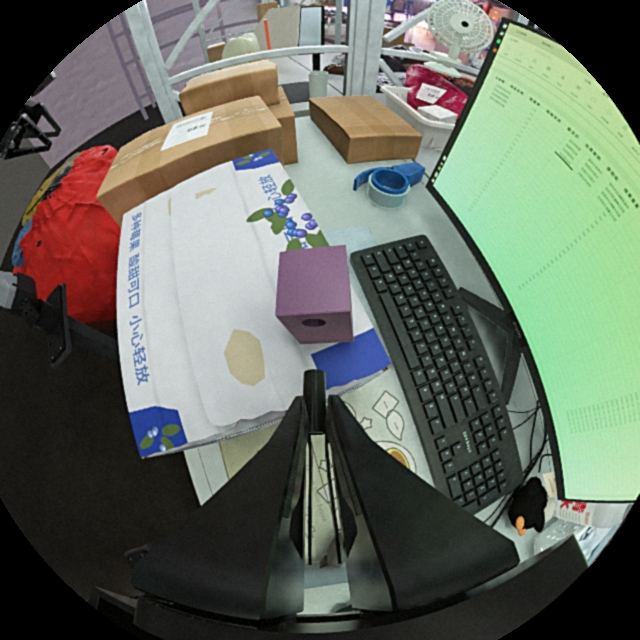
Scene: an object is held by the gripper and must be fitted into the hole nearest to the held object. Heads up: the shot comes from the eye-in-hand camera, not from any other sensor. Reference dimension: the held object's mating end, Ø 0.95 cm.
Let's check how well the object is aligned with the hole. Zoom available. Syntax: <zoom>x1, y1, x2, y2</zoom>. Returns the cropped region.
<zoom>220, 300, 400, 480</zoom>
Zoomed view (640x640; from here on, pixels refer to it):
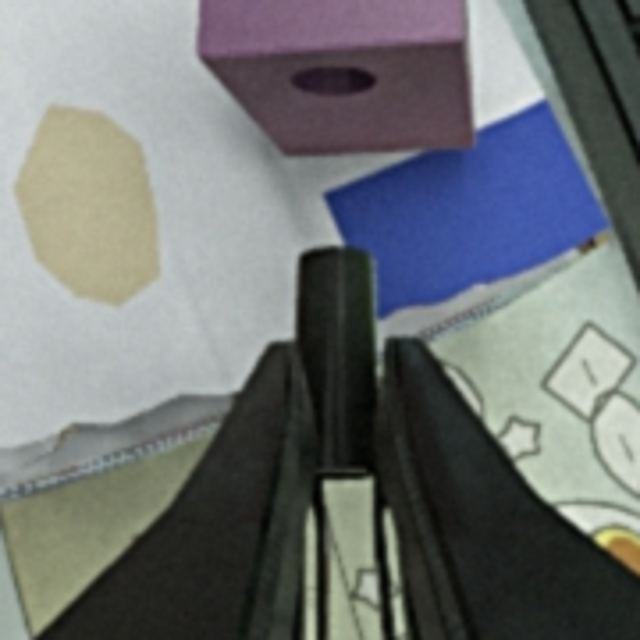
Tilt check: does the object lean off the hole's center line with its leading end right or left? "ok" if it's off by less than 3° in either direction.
ok
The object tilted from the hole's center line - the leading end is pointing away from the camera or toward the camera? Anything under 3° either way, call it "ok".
Away
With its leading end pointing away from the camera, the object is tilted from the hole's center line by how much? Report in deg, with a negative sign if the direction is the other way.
+11.9
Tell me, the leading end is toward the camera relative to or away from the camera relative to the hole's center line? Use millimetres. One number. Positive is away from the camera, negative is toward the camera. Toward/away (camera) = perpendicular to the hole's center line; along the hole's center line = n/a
-4.2
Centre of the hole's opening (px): (333,81)
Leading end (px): (335,259)
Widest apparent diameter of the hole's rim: 87 px
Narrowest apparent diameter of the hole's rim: 29 px
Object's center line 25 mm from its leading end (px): (336,472)
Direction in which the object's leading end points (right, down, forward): [-0.01, -0.84, 0.54]
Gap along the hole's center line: 23.6 mm
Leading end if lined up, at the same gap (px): (334,264)
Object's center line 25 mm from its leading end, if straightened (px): (337,472)
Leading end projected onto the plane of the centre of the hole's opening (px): (334,69)
